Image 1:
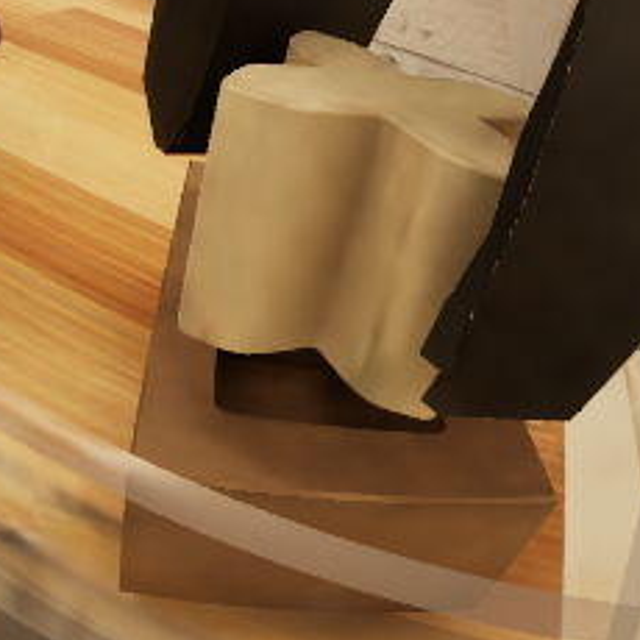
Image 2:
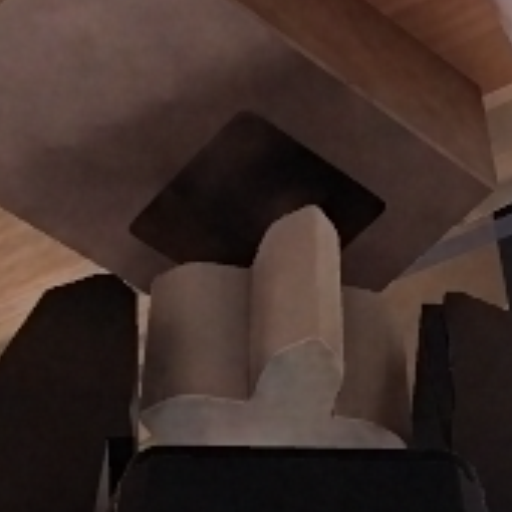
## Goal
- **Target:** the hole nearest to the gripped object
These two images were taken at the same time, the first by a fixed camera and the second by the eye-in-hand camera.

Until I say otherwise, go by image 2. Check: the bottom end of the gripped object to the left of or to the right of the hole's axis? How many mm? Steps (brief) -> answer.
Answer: Leading end at x=278, y=302, hole at x=256, y=217
Gap along the axis ≈ 10.6 mm
Pushed straight in, it lands at x=279, y=251
Its miss has a component of 22.8 px right
Scale that way ≈ 7.43 px/mm
Offset = 22.8 / 7.43 = 3.1 mm
=> right, 3.1 mm
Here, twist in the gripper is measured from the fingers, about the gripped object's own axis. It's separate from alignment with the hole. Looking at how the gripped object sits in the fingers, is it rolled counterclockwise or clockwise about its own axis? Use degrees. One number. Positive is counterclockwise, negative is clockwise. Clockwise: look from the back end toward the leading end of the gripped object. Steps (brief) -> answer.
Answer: Across its leading end, its midline runs from x=197, y=338 to x=363, y=263
Square in the fingers, that would run from x=182, y=299 to x=375, y=304
So it's rolled about 33° counterclockwise
=> 33
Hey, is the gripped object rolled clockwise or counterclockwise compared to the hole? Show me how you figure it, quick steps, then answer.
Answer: Across its leading end, its midline runs from x=197, y=338 to x=363, y=263
Matched to the hole, that would run from x=219, y=356 to x=341, y=244
So it's rolled about 20° clockwise
=> clockwise
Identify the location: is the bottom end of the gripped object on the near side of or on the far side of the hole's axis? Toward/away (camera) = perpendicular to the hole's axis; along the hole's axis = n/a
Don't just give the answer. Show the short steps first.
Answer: Image 2: leading end at x=278, y=302, hole at x=256, y=217
Image 1: leading end at x=332, y=309, hole at x=325, y=350
Let g be the gap along the axis, d the offset away from image 2's camera, and s the offset to the right in image 2
s ≈ 3.1 mm
In image 2 it looks 10.9 mm out along the axis: 0.61 g + 0.79 d - 0.01 s = 10.9
In image 1 it looks 4.2 mm out along the axis: 0.78 g - 0.52 d - 0.36 s = 4.2
Solving: g = 10.6 mm, d = 5.7 mm
=> far side
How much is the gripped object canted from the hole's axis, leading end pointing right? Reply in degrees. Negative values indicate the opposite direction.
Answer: 0
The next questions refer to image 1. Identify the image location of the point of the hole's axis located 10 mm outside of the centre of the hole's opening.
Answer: x=347, y=284
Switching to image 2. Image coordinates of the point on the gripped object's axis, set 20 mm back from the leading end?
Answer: x=278, y=411
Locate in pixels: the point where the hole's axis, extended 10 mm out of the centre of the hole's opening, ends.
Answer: x=255, y=265
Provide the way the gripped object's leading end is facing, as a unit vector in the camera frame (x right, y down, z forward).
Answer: [-0.02, -0.63, 0.78]
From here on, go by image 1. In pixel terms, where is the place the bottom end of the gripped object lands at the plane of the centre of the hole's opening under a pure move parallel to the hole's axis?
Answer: x=308, y=381
